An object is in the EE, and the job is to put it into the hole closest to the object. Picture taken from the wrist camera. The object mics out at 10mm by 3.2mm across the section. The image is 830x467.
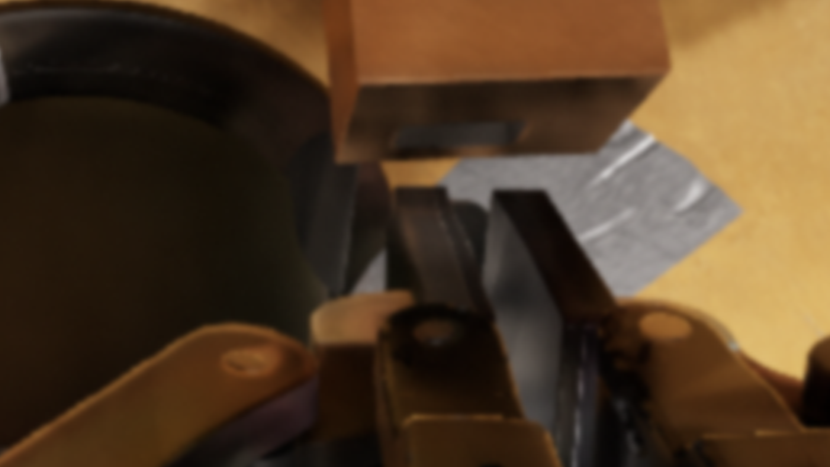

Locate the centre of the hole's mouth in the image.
(460, 134)

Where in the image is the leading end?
(457, 202)

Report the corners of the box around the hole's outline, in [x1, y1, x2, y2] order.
[393, 121, 529, 148]

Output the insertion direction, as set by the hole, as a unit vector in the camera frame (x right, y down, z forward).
[-0.05, -0.92, 0.38]

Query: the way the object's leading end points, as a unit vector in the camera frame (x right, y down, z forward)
[0.01, -0.93, 0.37]

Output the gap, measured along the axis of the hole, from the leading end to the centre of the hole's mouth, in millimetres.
5.1 mm

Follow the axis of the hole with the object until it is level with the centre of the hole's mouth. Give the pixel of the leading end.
(453, 166)

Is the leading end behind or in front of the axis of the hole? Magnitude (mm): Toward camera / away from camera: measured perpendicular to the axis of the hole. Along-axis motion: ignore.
behind, 14.1 mm

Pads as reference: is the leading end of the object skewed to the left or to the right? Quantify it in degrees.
Hard to tell from this view: somewhere between 38° left and 14° right. A closer look or another angle would help.

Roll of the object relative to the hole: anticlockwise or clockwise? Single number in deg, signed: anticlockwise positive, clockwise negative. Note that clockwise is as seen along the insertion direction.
12
